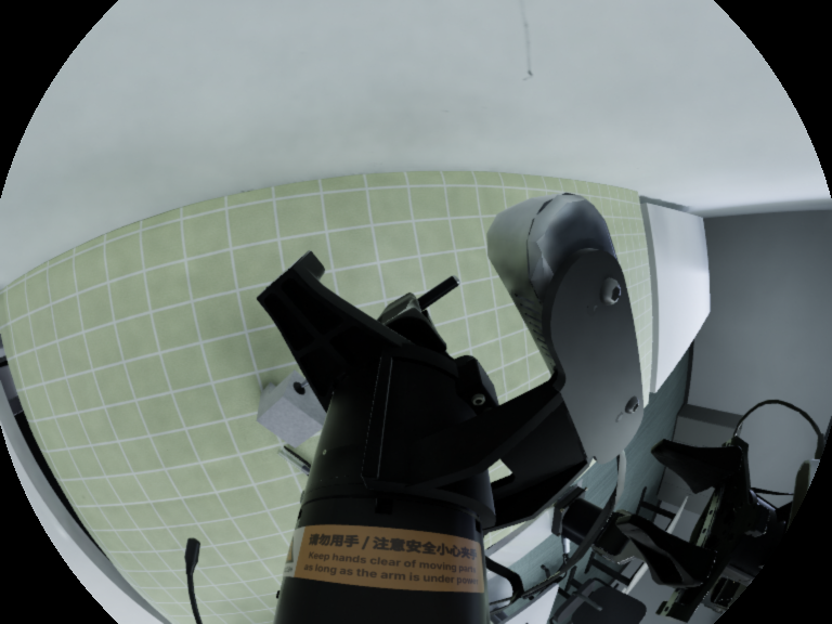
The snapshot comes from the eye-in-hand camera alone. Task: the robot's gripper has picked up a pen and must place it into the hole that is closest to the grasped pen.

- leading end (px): (301,386)
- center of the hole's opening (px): (299,388)
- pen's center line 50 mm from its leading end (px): (354,350)
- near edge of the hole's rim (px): (296,391)
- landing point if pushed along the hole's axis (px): (299,388)
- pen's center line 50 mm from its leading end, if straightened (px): (347,346)
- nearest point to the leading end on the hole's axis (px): (302,385)
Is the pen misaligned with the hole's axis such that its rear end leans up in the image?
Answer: no
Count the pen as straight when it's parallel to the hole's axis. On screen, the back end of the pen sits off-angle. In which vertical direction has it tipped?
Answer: Down
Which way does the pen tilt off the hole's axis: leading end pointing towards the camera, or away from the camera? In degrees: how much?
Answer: towards, 6.7°
